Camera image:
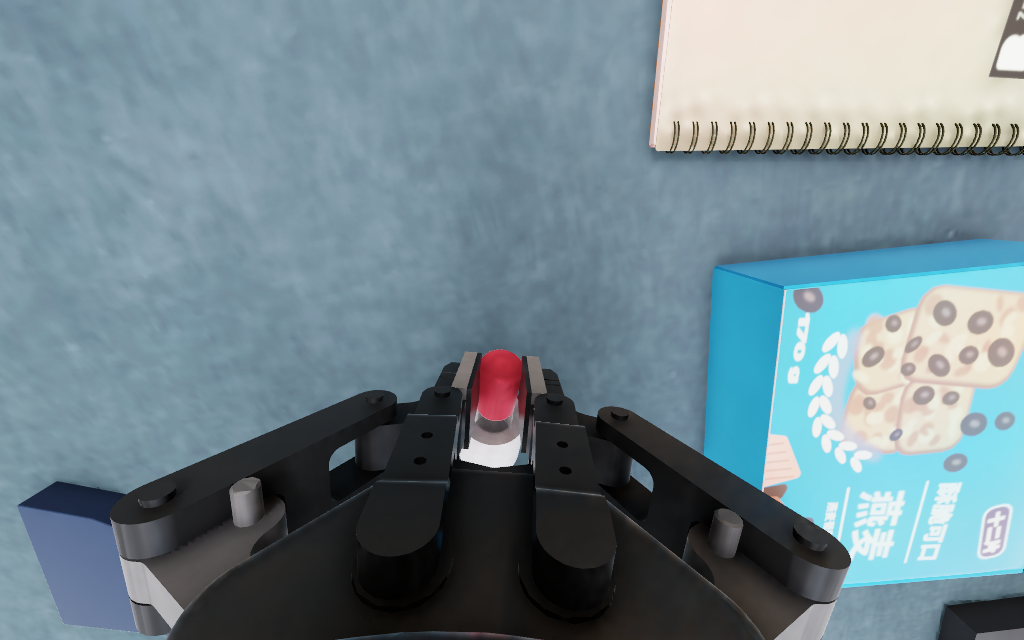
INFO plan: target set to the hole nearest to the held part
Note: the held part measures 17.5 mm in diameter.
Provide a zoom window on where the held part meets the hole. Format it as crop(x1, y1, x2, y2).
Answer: crop(430, 340, 560, 470)
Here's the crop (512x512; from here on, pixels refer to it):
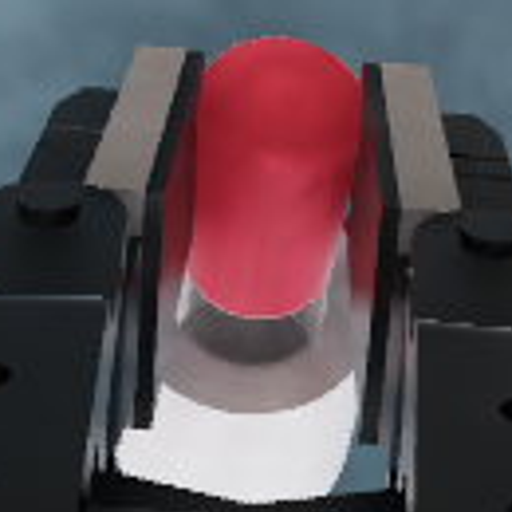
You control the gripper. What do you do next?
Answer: It's lined up and straight, so guide it straight in.
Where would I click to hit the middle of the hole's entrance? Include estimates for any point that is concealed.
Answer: (249, 296)
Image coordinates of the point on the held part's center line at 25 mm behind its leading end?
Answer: (278, 119)
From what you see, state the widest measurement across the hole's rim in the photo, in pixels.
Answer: 155 px
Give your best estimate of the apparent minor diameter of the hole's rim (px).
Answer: 133 px
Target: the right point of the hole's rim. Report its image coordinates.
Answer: (326, 306)
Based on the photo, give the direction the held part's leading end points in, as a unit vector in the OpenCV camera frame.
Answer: [-0.12, 0.73, 0.68]
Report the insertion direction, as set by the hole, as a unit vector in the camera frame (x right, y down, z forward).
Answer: [-0.11, 0.73, 0.68]
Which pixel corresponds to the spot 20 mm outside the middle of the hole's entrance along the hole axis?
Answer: (263, 195)
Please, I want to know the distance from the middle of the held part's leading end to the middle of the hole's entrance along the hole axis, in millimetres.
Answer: 8.3 mm
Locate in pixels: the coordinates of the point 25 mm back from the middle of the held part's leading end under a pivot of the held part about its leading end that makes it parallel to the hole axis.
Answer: (277, 119)
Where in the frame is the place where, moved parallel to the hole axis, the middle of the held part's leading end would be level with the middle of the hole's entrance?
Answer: (252, 297)
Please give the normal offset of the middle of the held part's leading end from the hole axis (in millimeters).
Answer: 0.3 mm
